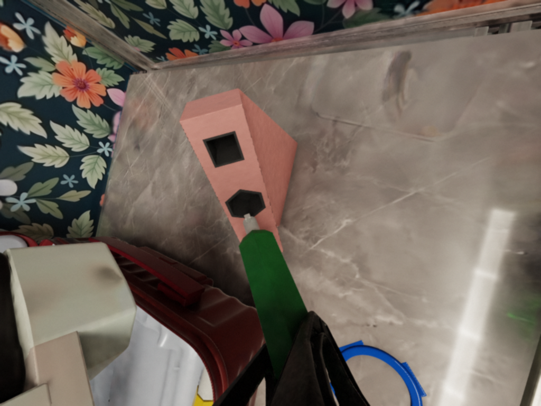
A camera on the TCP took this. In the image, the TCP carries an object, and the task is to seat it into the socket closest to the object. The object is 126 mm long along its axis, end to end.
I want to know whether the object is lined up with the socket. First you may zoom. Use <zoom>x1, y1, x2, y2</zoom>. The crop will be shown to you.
<zoom>170, 90, 400, 320</zoom>
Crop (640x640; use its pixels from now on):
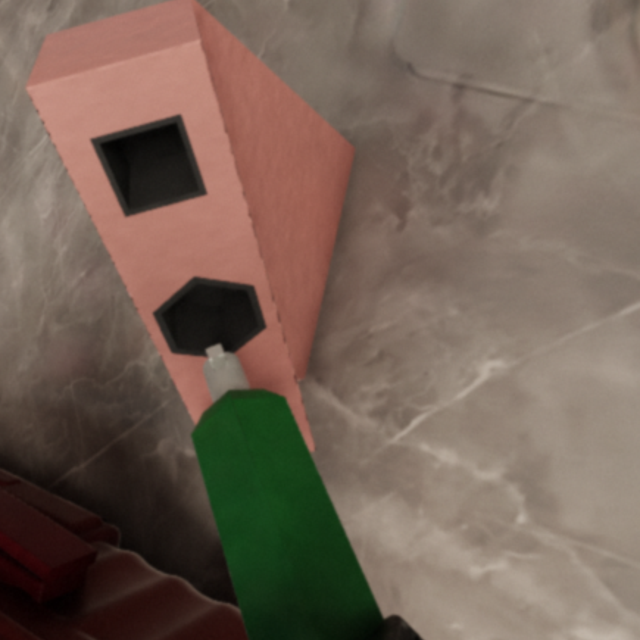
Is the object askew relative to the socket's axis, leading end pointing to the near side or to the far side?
near side
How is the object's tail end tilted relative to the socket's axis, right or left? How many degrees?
right, 9°
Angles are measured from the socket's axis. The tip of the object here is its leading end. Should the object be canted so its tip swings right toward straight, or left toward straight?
Right
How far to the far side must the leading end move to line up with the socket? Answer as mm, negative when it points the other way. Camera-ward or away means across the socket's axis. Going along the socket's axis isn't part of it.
-8.8
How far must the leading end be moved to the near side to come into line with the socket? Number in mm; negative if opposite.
8.8
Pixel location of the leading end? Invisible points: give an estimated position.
(220, 364)
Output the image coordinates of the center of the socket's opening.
(211, 320)
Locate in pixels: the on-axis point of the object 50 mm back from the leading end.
(271, 503)
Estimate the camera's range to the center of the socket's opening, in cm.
18.9 cm
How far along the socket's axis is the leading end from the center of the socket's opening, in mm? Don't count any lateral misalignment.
11.7 mm
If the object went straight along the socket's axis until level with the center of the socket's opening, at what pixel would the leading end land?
(217, 339)
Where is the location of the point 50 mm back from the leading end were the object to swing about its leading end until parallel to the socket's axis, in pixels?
(240, 505)
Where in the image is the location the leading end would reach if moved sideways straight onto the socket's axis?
(214, 345)
